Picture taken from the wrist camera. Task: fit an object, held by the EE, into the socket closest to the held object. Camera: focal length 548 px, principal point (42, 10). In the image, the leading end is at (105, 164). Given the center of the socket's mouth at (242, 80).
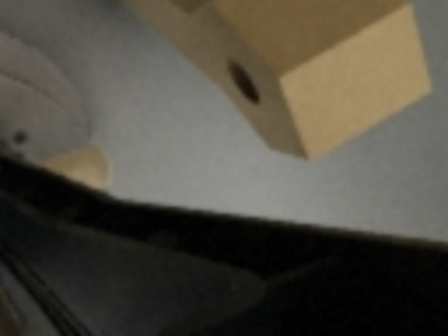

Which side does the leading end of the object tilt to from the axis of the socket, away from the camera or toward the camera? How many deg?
Away, 14°
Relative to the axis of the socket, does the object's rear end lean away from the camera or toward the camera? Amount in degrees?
Toward, 14°
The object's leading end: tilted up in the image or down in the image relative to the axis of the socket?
Down
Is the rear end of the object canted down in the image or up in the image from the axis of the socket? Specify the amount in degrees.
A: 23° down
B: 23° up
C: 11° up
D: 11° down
C
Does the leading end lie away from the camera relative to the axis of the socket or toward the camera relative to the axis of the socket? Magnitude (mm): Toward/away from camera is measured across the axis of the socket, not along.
0 mm
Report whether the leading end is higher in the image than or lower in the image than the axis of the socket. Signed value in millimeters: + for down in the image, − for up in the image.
+1
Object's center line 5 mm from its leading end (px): (77, 173)
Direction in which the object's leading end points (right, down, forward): [0.95, -0.24, 0.21]
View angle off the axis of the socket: 74°
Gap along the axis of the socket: 28 mm
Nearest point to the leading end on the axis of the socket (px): (103, 160)
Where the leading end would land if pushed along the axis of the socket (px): (245, 83)
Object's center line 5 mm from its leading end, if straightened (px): (79, 178)
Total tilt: 18°
